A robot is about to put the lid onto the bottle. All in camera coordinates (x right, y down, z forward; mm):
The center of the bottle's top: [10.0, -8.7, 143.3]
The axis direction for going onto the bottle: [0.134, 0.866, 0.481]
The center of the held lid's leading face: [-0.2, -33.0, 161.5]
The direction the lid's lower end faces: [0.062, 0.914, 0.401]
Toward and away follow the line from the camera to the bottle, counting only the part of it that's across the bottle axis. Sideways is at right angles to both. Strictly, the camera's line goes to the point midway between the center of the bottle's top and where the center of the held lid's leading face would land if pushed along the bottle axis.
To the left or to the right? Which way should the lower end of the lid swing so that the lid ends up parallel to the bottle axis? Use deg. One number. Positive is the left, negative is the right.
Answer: -4
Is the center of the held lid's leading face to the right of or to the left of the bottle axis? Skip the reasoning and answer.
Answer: Left
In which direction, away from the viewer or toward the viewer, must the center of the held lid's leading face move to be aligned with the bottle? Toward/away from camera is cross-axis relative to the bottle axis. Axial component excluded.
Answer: Toward
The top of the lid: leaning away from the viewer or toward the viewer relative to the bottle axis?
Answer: Away
